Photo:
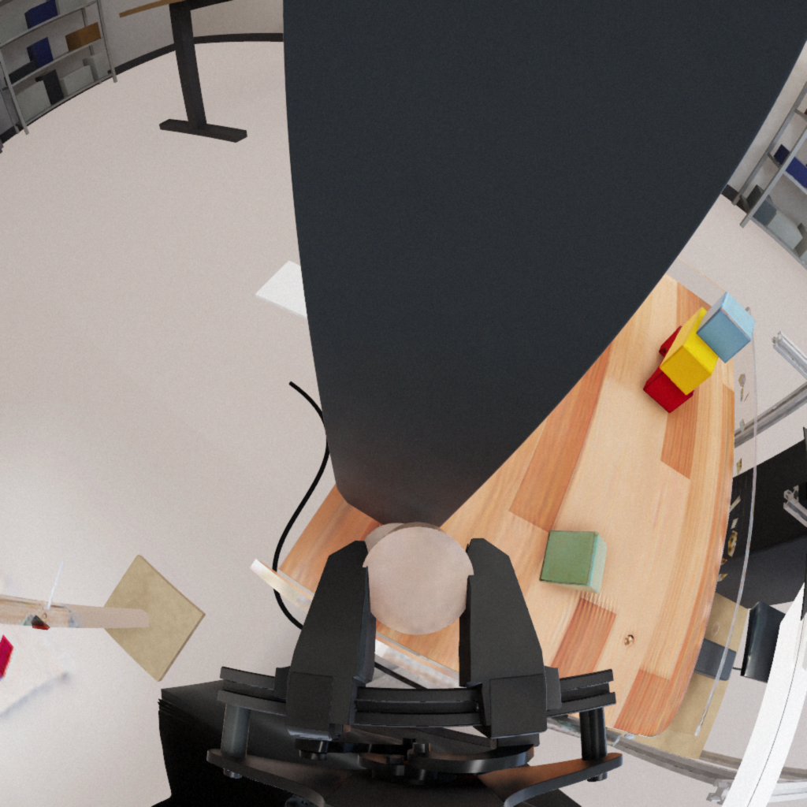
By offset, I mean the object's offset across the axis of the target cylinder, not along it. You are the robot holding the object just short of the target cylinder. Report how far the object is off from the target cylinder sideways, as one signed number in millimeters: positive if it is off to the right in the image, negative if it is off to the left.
+5.0 mm
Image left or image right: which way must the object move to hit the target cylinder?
Image left
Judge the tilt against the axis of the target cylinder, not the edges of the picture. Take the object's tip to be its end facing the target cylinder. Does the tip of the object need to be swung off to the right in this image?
No.
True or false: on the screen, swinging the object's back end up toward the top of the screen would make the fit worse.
False
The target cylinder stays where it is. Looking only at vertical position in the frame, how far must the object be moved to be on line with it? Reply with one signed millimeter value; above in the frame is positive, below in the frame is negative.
+2.5 mm
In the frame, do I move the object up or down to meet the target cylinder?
up
